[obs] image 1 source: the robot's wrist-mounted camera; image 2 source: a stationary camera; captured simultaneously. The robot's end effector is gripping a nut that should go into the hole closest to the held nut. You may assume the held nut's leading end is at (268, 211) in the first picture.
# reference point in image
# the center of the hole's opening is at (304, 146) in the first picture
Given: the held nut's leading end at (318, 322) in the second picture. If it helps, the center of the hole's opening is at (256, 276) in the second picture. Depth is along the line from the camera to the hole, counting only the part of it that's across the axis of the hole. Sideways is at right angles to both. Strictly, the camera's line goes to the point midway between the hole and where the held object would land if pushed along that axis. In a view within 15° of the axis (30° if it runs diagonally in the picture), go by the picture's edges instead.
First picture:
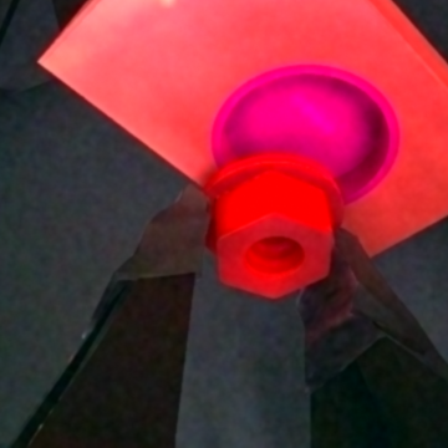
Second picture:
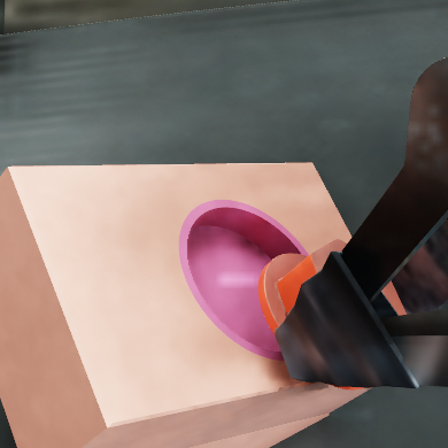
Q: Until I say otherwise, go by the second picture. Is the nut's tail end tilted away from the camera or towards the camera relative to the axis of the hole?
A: Away
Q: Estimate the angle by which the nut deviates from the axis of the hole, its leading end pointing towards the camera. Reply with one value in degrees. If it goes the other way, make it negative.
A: 5
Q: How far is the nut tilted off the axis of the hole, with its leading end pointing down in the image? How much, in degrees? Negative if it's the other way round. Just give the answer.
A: 3
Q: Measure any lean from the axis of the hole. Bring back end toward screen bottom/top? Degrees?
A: Toward screen bottom, 3°
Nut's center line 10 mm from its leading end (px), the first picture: (273, 244)
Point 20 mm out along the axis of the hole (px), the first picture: (309, 210)
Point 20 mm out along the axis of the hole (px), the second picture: (313, 231)
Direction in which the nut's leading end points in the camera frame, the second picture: [-0.50, 0.58, 0.64]
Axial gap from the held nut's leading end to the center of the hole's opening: 6 mm
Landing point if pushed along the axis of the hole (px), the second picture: (300, 335)
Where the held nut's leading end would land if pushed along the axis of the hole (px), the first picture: (268, 192)
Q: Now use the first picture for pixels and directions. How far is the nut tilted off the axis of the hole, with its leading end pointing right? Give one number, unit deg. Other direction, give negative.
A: -6
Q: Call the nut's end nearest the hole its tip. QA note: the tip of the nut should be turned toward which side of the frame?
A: Right
